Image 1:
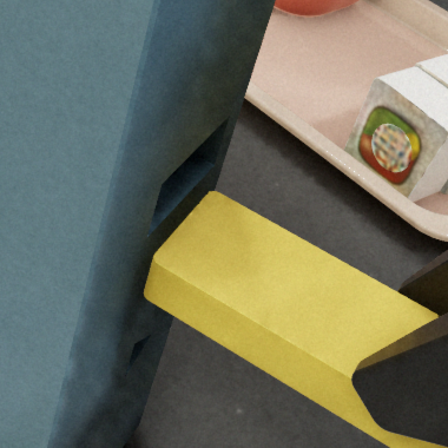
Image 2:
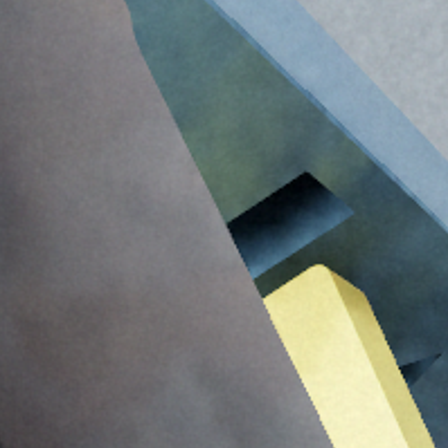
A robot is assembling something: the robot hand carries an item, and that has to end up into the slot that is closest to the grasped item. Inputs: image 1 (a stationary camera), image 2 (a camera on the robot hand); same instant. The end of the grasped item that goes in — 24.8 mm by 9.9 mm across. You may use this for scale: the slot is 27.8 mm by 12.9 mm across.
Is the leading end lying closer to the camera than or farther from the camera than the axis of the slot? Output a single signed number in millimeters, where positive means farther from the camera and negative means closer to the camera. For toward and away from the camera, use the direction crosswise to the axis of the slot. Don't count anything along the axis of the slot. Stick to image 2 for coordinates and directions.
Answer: 13.0

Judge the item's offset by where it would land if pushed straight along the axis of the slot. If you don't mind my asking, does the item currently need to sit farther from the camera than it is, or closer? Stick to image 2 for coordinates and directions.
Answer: closer

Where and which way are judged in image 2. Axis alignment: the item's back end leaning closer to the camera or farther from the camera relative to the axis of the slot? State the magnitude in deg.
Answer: farther, 1°

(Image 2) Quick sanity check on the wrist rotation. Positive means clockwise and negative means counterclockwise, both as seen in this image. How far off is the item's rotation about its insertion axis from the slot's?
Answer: -2°

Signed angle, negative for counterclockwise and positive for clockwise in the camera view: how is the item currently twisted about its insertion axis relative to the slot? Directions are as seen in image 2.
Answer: -2°

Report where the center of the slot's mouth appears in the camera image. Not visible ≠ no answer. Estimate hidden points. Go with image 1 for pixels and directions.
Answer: (190, 174)

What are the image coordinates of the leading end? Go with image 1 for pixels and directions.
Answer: (176, 239)

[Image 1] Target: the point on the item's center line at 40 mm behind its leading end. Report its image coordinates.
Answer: (367, 349)

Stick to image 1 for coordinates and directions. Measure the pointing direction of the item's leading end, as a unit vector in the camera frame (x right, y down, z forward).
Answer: [-0.83, -0.45, 0.32]

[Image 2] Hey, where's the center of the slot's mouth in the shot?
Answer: (234, 256)

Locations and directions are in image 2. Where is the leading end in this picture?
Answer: (260, 323)

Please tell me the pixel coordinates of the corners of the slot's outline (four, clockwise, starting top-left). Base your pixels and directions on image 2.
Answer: (109, 300), (306, 170), (355, 212), (168, 334)

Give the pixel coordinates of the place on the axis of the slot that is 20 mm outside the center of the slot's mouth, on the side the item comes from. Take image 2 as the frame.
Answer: (295, 399)

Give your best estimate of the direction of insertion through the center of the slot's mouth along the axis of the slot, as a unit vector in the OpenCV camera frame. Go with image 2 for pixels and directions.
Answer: [-0.35, -0.75, 0.57]

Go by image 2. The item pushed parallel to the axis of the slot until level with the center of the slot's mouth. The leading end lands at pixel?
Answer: (253, 308)

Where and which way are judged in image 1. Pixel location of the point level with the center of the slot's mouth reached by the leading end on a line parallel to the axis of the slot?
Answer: (165, 233)
